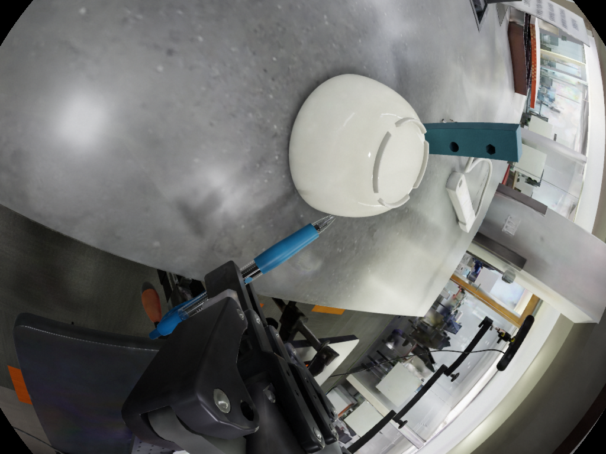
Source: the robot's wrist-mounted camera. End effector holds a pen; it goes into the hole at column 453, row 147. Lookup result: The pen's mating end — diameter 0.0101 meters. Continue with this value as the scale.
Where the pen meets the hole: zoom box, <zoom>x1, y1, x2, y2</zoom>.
<zoom>230, 60, 490, 320</zoom>
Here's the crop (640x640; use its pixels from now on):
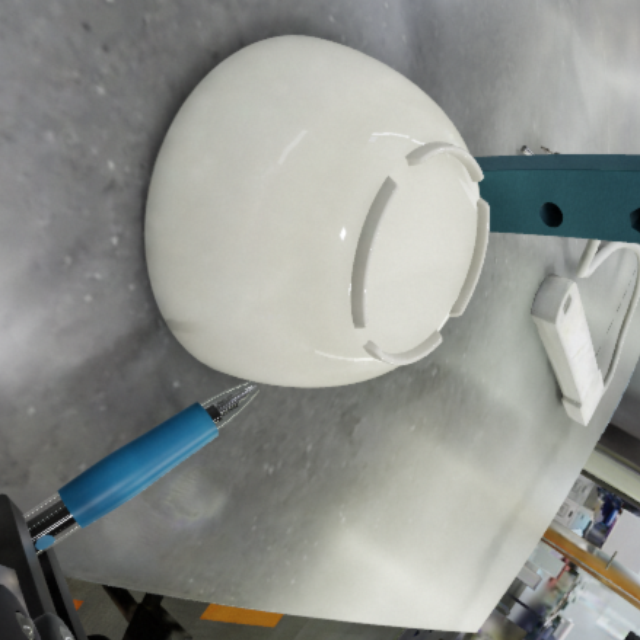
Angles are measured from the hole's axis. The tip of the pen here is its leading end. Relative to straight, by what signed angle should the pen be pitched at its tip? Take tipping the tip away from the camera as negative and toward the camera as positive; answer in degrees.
-9°
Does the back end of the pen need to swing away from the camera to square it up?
No
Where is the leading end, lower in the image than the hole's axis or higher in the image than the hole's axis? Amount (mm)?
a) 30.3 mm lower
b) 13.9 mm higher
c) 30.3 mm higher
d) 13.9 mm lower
b
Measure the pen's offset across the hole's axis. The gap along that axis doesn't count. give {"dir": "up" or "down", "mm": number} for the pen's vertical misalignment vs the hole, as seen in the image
{"dir": "up", "mm": 13.9}
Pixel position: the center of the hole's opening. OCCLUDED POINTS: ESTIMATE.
(551, 214)
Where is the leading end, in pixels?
(254, 386)
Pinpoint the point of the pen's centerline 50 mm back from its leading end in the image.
(84, 499)
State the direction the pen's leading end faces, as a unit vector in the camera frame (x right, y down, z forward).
[0.83, -0.54, 0.15]
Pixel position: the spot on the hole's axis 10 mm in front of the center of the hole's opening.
(541, 223)
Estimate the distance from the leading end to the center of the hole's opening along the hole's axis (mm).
153.0 mm
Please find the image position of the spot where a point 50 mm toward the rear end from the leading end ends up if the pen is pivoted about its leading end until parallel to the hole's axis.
(88, 504)
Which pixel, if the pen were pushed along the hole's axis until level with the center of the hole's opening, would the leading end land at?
(533, 183)
